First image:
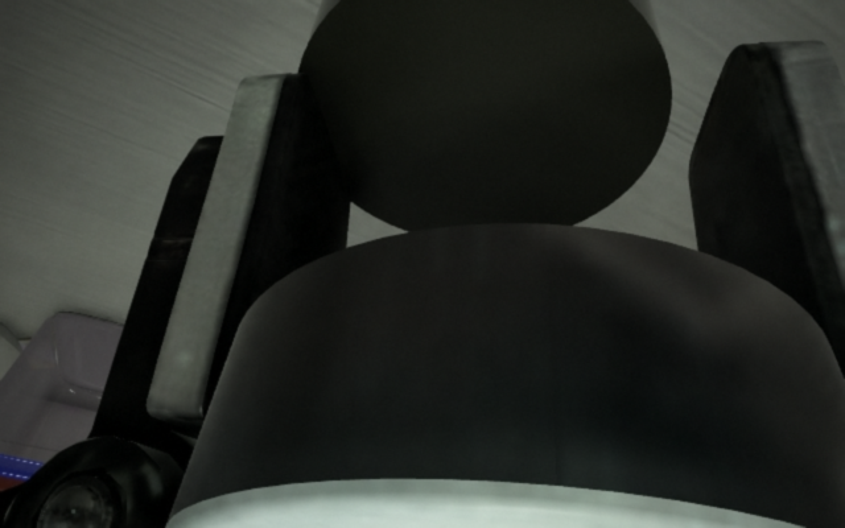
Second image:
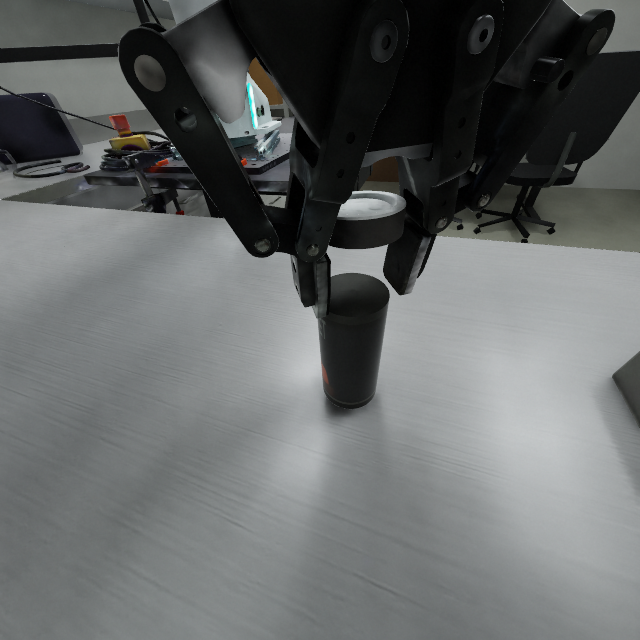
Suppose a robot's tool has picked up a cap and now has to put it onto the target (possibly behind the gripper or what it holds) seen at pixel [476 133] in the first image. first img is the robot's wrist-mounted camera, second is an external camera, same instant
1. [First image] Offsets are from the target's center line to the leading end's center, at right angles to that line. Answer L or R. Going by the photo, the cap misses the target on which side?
R

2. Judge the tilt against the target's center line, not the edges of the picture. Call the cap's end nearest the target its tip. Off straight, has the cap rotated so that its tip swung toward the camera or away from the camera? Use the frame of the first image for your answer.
Away from the camera

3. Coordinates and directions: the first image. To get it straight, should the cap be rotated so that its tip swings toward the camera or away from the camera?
Toward the camera

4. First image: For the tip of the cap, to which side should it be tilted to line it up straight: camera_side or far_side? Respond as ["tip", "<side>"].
["tip", "camera_side"]

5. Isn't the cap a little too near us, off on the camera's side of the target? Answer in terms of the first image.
Yes
